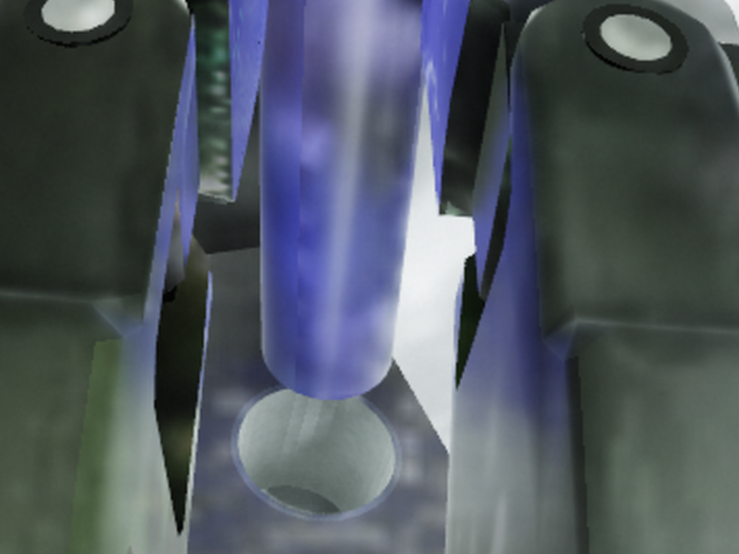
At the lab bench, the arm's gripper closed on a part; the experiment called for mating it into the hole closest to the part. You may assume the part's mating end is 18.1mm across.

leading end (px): (327, 350)
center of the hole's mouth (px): (317, 447)
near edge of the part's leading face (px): (313, 401)
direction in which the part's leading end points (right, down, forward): [-0.03, 0.78, 0.62]
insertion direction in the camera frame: [-0.19, 0.78, 0.59]
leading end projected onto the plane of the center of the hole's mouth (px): (318, 384)
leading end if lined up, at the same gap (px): (327, 414)

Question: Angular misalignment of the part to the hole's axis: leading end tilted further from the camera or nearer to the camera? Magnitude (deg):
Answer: 3° further

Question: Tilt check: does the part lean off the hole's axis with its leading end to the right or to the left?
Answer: right

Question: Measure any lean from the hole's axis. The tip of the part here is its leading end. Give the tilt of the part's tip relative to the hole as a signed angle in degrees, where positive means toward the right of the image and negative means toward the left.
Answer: +9°

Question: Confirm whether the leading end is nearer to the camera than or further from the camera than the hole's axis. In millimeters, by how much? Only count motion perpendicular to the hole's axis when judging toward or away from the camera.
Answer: 10.8 mm further

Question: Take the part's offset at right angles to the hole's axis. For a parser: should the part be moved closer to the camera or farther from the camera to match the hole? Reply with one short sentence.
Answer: It should be moved closer to the camera.
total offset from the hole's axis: 11.1 mm
